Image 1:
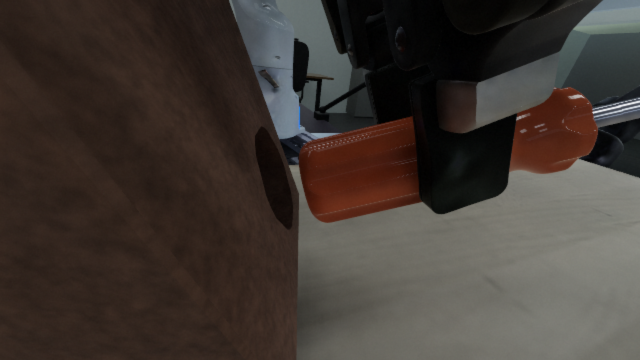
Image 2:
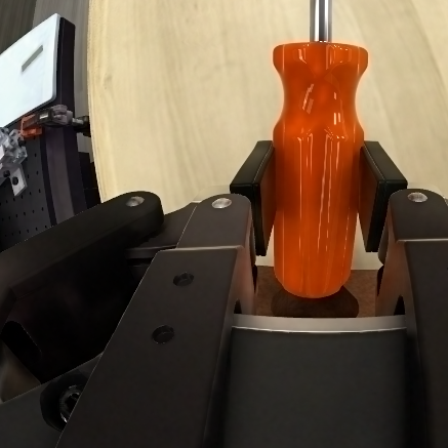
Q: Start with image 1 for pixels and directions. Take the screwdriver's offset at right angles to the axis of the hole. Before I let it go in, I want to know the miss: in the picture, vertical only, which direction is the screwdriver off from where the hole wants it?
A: Down
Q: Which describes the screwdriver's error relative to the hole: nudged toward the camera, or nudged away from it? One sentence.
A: It's nudged away from the camera.
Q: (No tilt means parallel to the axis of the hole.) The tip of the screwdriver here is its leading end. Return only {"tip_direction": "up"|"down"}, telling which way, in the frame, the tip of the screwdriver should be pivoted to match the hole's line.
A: {"tip_direction": "down"}
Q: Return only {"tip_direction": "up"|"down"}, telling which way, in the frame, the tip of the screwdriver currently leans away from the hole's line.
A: {"tip_direction": "up"}
